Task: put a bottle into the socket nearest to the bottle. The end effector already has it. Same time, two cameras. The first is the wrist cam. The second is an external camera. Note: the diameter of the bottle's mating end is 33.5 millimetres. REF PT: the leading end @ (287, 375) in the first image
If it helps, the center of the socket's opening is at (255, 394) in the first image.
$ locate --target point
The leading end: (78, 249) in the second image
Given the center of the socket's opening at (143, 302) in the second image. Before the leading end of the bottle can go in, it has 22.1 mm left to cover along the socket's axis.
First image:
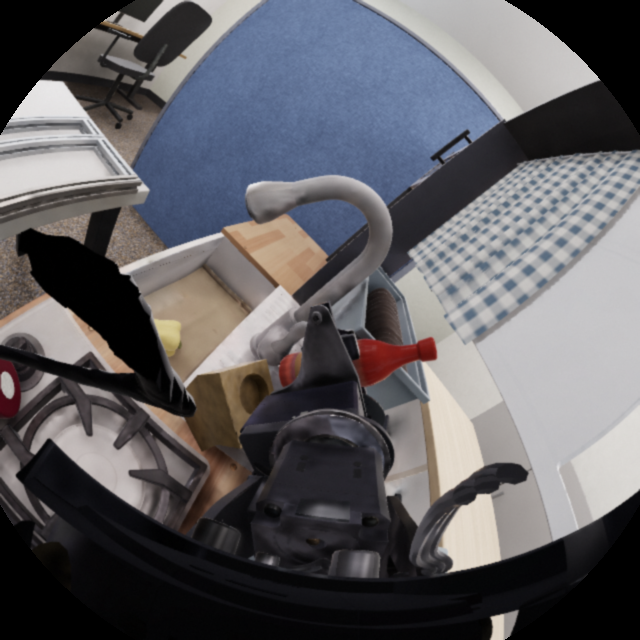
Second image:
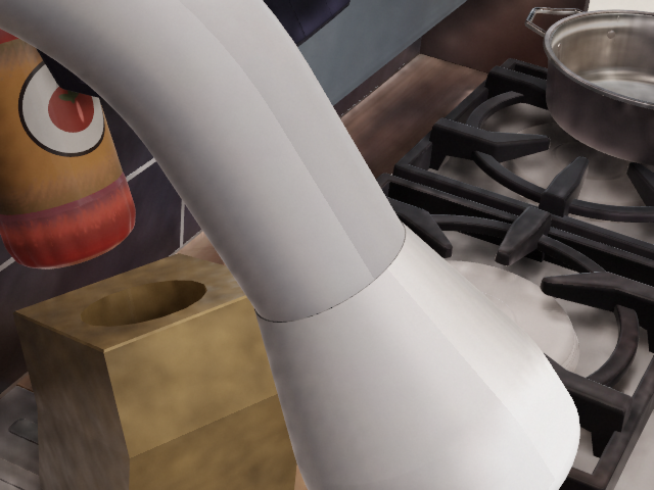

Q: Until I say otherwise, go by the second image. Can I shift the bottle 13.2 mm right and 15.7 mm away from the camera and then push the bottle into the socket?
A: Not yet. Tilt the bottle's back end 4 degrees right and 3 degrees away from the camera, pivoting on its leading end. Then make that move, and push it straight in.
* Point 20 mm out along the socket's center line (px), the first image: (274, 393)
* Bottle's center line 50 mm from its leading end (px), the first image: (346, 366)
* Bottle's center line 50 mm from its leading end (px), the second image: (15, 60)
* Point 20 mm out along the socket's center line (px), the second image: (127, 232)
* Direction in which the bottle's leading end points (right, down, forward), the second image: [0.24, 0.91, 0.32]
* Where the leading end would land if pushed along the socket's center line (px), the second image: (98, 331)
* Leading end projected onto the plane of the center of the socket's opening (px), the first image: (266, 377)
